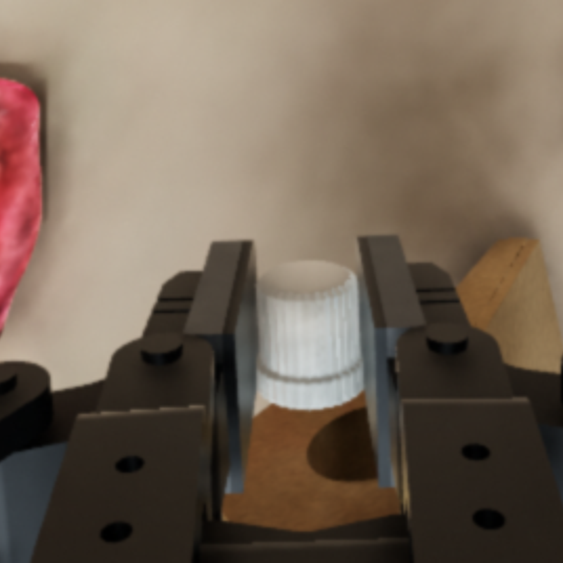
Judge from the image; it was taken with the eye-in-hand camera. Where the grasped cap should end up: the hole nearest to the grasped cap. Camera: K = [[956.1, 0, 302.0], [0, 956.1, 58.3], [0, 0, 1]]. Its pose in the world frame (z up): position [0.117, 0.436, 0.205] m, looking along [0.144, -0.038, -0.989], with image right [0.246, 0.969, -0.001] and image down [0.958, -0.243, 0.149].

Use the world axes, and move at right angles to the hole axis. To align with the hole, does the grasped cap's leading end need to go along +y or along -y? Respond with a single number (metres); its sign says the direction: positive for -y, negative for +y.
-0.0065

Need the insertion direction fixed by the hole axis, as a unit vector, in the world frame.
[1.00, 0.00, 0.00]

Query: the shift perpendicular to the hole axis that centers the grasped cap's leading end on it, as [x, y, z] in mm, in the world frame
[0.0, 6.5, -4.9]

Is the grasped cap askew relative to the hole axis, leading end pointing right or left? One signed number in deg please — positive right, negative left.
-12.1

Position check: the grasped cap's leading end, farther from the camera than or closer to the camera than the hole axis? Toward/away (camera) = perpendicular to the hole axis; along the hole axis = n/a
closer

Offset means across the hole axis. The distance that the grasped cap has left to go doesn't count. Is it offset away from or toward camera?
Toward

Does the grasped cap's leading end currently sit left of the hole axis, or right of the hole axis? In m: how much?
left, 0.0069 m

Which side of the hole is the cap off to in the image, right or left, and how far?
Left, 6.9 mm
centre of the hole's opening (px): (370, 440)
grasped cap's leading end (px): (311, 383)
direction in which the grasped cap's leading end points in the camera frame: [0.04, 0.99, 0.14]
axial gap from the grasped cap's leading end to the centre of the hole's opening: 0.0146 m
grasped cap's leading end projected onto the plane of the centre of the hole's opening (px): (333, 465)
